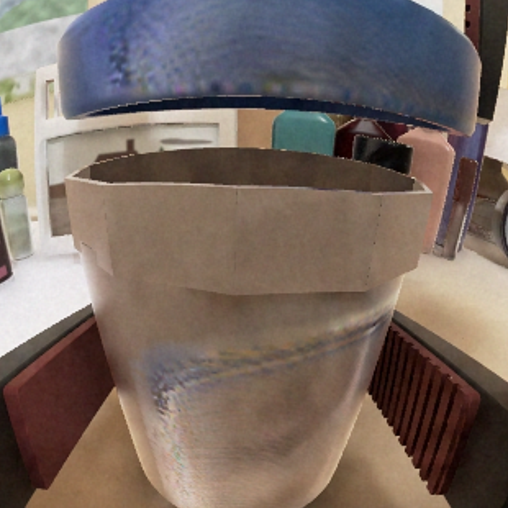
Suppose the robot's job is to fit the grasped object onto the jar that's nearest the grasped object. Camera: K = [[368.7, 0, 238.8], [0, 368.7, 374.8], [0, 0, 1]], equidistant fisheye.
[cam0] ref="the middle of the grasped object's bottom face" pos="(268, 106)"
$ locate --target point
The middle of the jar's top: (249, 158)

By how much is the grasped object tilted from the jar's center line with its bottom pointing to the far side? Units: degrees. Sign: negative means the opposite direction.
1
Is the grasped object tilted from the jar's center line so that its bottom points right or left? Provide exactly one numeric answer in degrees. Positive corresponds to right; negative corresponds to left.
1
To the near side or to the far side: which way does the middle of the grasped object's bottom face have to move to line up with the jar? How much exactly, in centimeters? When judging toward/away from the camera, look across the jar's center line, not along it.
Unclear from this view: somewhere between 1.20 cm to the near side and 0.40 cm to the far side. I'd look again from closer, or from another side.
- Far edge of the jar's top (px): (252, 147)
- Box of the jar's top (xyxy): [65, 147, 429, 193]
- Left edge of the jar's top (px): (83, 166)
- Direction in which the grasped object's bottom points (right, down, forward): [-0.01, 0.76, 0.65]
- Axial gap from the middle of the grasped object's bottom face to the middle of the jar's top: 1.22 cm
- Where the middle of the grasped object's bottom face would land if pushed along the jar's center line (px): (266, 157)
